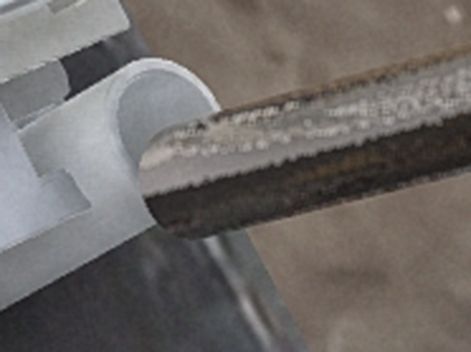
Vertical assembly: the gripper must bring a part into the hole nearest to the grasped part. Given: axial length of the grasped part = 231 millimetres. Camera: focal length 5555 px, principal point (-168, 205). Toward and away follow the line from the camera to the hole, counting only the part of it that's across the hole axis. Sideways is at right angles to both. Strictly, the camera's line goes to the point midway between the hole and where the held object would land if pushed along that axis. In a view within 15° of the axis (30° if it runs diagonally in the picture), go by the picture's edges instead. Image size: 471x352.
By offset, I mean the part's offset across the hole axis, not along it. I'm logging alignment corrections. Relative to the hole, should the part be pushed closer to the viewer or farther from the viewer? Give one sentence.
It should be pushed farther from the viewer.
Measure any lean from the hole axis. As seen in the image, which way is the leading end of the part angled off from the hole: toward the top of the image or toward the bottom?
top
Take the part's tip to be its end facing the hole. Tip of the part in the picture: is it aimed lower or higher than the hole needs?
higher
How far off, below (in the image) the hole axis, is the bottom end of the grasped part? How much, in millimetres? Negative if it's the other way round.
7.4
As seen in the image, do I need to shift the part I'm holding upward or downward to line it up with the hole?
upward
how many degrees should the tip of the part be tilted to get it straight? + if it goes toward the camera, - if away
+8°
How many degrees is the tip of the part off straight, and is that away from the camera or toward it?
8°, away from the camera
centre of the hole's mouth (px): (169, 128)
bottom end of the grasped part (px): (189, 181)
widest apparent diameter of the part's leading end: 118 px
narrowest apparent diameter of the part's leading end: 98 px
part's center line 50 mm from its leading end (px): (406, 123)
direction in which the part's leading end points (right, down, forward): [-0.48, 0.14, 0.86]
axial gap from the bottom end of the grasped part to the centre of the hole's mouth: 3.4 mm
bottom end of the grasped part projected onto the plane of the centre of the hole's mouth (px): (174, 189)
